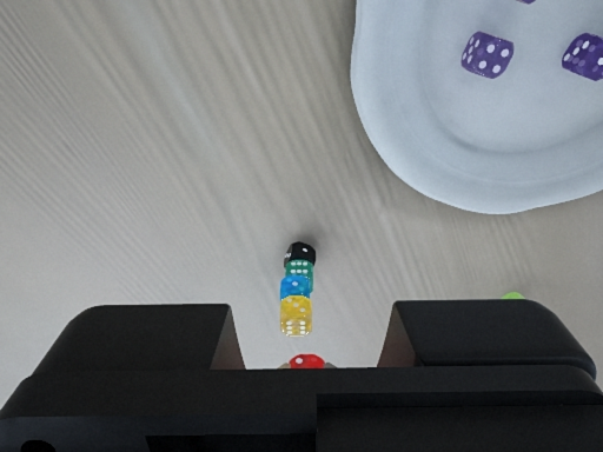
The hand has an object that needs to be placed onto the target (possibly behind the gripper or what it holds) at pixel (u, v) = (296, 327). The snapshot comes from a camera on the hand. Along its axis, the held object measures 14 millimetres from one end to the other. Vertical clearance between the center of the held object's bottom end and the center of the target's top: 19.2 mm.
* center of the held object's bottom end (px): x=306, y=364
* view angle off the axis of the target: 48.7°
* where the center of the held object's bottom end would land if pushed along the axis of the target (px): x=306, y=327
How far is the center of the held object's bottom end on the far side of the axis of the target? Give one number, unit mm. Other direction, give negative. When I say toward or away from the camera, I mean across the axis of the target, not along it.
-0.2
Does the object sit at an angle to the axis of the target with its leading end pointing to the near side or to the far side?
far side
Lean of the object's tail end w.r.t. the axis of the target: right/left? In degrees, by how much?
right, 0.4°
